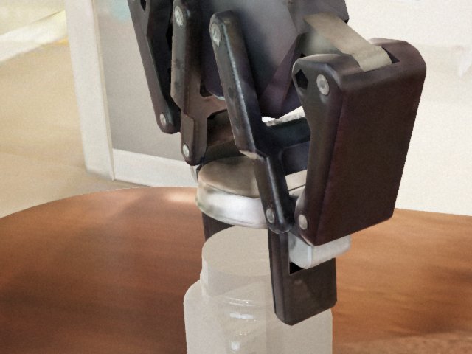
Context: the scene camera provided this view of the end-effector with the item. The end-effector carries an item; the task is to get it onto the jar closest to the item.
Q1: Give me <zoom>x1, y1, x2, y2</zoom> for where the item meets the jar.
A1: <zoom>170, 144, 380, 354</zoom>
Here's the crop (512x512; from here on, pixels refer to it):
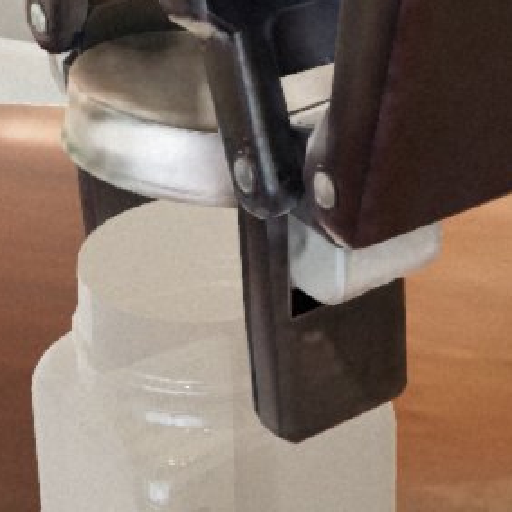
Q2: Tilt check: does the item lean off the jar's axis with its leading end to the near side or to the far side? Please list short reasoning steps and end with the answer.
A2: If it were straight, the item would be seen about 62° from end-on
It's seen about 68° from end-on
Its top leans 68 - 62 = 6° to the far side, so its leading end points to the near side
Answer: near side
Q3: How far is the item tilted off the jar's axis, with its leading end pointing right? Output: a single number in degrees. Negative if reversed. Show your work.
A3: Leading end at [220, 147]
10 mm back along its center line: [225, 81]
If it were straight, that would be at [218, 84]
The difference has a component of 7.5 px right
At about 7.16 px/mm, that's 7.5 / 7.16 = 1.0 mm
Its top leans asin(1.0 / 10) = 6° that way, so its leading end points left
Answer: -6
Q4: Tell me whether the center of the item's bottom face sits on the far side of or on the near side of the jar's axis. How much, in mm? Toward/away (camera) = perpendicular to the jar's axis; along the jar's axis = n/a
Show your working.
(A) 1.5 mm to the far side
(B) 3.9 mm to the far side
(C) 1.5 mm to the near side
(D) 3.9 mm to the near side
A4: Leading end at [220, 147], jar at [203, 253]
Gap along the axis ≈ 15.0 mm
Pushed straight on, it lands at [224, 239]
Its miss has a component of 13.8 px to the far side
Scale that way ≈ 3.53 px/mm
Offset = 13.8 / 3.53 = 3.9 mm
Answer: B
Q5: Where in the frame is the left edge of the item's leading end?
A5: [60, 138]
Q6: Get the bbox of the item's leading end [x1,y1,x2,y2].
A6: [60, 92, 380, 211]
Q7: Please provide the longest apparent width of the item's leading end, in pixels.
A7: 321
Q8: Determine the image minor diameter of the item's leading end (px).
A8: 117
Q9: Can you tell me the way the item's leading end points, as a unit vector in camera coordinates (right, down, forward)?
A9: [-0.06, 0.94, 0.34]
